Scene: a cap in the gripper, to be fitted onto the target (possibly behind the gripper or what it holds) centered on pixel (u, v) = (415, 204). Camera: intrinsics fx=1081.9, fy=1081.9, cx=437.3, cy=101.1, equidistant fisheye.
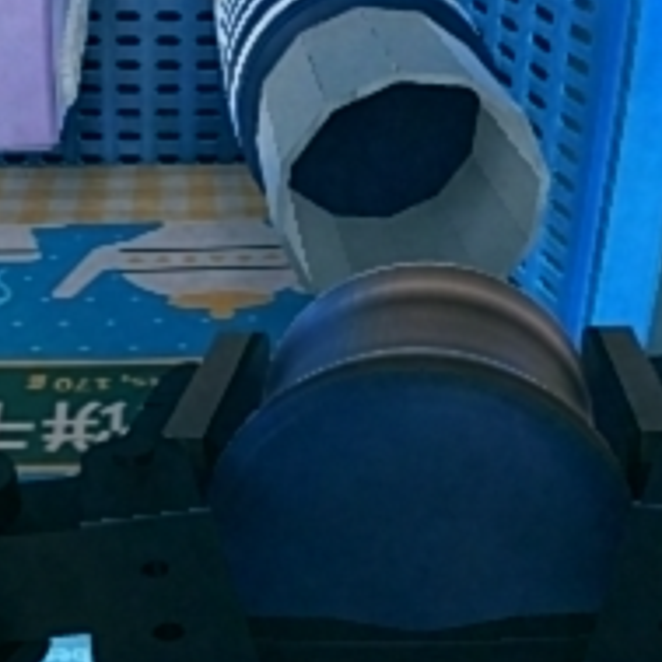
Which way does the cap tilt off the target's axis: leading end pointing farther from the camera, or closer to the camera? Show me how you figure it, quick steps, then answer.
Leading end at (427, 416)
30 mm back along its center line: (419, 530)
If it were straight, that would be at (480, 557)
The difference has a component of 40.8 px closer to the camera
At about 5.83 px/mm, that's 40.8 / 5.83 = 7.0 mm
Its tail end leans asin(7.0 / 30) = 13° that way, so its leading end points farther from the camera
=> farther

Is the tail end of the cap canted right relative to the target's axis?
no

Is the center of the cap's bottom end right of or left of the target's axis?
left

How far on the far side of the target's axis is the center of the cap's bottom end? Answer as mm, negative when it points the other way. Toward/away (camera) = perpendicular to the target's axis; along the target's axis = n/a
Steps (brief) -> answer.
Leading end at (427, 416), target at (415, 204)
Gap along the axis ≈ 14.5 mm
Pushed straight on, it lands at (406, 361)
Its miss has a component of 142.6 px farther from the camera
Scale that way ≈ 5.74 px/mm
Offset = 142.6 / 5.74 = 24.8 mm
=> +24.8
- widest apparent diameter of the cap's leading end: 327 px
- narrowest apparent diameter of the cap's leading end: 287 px
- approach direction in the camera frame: [-0.22, -0.33, 0.92]
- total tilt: 17°
